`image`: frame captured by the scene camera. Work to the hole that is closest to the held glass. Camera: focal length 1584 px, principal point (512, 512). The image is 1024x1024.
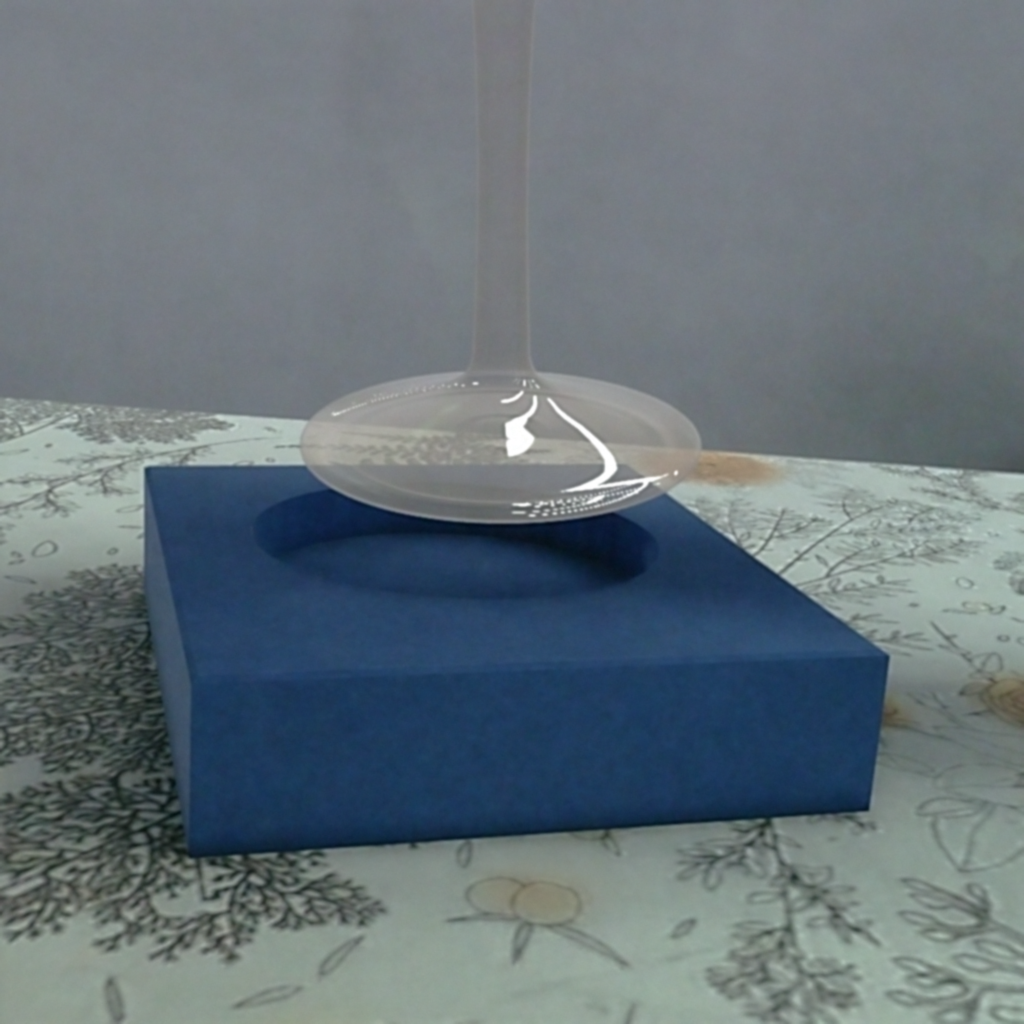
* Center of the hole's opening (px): (456, 533)
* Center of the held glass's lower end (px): (500, 446)
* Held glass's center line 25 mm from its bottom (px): (501, 308)
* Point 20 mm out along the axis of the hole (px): (462, 421)
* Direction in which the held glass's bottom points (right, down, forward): [-0.01, 0.92, 0.39]
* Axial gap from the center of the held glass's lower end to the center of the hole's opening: 14.6 mm
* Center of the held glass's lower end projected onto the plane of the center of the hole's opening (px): (495, 527)

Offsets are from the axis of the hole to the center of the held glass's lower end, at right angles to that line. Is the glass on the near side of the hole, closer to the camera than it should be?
No

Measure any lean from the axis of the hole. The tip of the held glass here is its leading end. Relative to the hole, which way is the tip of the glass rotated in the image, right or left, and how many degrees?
Right, 3.0 degrees

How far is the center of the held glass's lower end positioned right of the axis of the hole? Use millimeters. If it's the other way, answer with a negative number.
6.8

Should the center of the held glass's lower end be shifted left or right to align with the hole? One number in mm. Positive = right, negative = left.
-6.8

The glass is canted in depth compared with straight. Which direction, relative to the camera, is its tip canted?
Away from the camera

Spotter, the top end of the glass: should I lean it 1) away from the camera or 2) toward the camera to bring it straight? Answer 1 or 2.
1
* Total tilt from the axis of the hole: 8.4°
